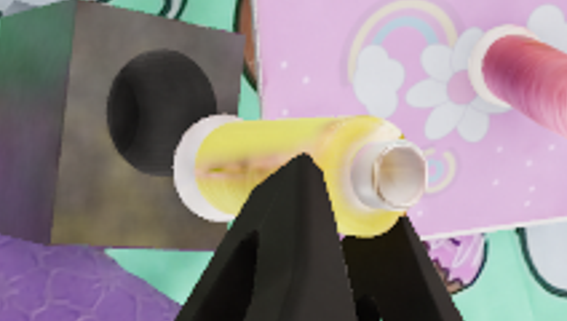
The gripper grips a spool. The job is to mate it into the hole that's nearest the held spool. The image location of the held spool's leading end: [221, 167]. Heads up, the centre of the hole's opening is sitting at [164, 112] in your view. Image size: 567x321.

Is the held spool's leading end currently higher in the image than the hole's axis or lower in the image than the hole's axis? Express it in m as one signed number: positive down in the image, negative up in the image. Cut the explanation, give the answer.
0.0115
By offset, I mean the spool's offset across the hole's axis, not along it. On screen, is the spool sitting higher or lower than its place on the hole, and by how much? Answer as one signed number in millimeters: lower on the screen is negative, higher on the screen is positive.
-11.5 mm
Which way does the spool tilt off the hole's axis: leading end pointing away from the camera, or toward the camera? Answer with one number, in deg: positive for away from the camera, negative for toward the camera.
10
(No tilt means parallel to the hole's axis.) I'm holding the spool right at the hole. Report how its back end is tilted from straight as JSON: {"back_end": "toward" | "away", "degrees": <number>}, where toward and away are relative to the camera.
{"back_end": "toward", "degrees": 10}
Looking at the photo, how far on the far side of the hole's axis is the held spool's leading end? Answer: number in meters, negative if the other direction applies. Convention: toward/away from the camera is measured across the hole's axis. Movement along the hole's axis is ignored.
0.0126
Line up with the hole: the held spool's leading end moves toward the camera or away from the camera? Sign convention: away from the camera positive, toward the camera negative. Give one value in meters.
-0.0126
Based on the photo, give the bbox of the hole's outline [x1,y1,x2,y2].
[106, 49, 217, 176]
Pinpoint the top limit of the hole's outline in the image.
[165, 48]
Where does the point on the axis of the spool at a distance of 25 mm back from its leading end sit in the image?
[278, 170]
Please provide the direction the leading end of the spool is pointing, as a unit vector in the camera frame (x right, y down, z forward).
[-0.44, 0.05, 0.90]
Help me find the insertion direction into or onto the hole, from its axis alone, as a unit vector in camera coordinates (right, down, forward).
[-0.59, 0.03, 0.81]
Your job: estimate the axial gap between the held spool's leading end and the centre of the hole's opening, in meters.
0.0035 m
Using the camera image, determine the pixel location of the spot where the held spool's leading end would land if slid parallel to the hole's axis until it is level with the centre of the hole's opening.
[212, 167]
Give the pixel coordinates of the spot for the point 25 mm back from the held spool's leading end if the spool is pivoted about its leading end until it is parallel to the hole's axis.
[297, 171]
